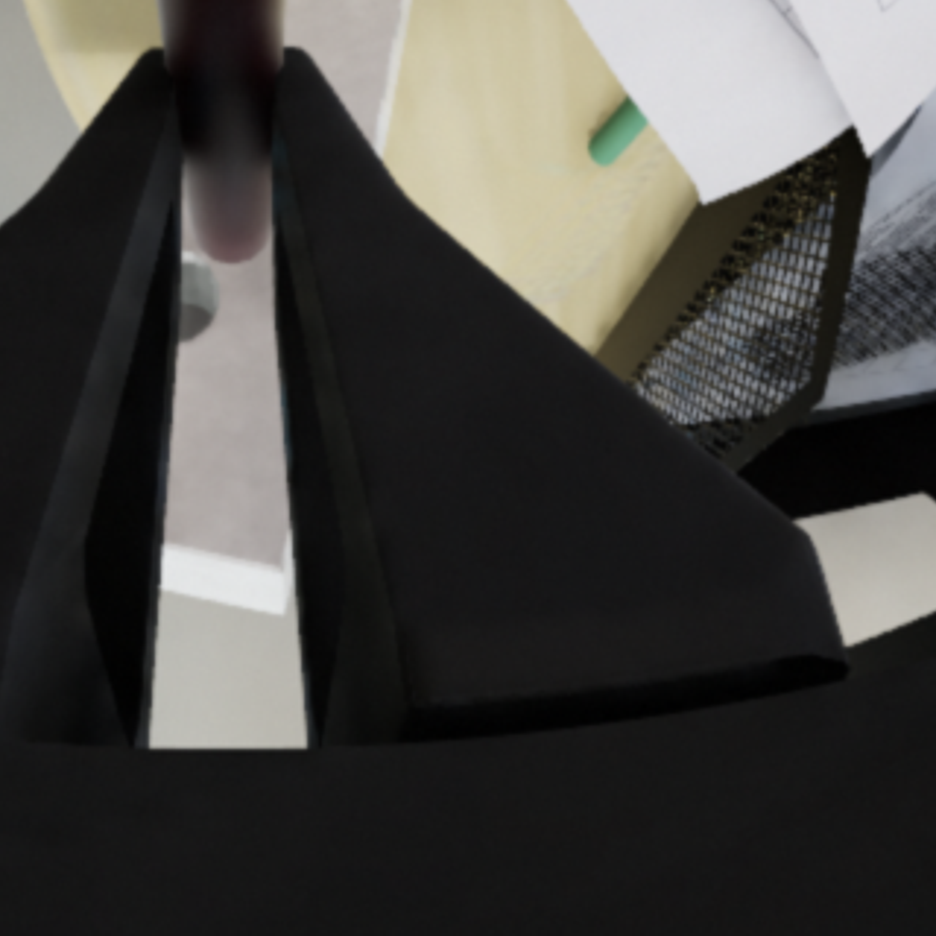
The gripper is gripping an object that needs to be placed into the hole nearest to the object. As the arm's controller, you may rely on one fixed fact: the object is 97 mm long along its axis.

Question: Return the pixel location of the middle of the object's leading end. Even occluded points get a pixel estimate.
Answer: [232, 222]
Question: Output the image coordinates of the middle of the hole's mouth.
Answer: [171, 296]
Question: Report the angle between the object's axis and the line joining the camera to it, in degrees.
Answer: 18°
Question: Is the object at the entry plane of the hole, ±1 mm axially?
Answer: no
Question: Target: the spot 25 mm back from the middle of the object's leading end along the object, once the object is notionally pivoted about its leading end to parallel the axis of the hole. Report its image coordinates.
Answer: [222, 117]
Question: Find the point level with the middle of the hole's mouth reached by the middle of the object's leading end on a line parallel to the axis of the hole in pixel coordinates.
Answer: [236, 277]
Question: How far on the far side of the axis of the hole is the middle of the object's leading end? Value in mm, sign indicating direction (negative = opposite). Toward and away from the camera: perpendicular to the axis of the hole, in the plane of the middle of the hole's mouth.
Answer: 2
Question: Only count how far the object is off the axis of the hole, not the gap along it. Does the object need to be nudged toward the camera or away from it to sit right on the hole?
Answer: Toward it
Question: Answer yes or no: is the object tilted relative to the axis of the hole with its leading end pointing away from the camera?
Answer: yes
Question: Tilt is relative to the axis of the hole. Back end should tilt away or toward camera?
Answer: away
